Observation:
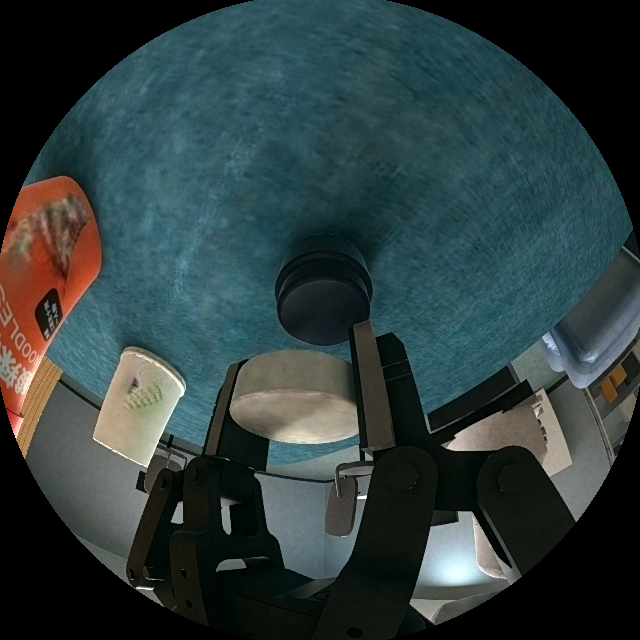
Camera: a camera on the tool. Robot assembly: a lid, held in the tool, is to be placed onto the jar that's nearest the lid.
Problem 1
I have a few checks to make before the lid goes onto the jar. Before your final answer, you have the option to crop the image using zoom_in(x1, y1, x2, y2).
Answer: zoom_in(200, 240, 430, 470)
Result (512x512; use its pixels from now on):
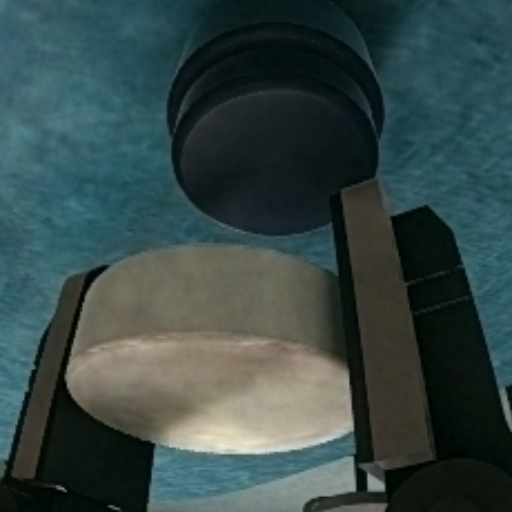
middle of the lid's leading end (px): (225, 331)
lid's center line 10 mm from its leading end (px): (221, 396)
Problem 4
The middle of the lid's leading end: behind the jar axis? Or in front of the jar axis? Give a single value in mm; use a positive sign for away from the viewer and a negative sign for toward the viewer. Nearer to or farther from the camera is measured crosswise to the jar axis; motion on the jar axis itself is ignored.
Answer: +8.4
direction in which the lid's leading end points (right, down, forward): [0.01, -0.68, 0.74]
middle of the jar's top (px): (275, 171)
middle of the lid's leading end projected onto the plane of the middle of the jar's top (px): (235, 206)
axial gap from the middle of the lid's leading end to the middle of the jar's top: 24.9 mm
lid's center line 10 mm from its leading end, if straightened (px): (221, 396)
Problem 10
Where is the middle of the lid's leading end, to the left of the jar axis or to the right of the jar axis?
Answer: left
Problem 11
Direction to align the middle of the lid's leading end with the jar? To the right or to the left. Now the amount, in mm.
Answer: right, 6.3 mm
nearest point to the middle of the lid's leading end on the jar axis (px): (274, 300)
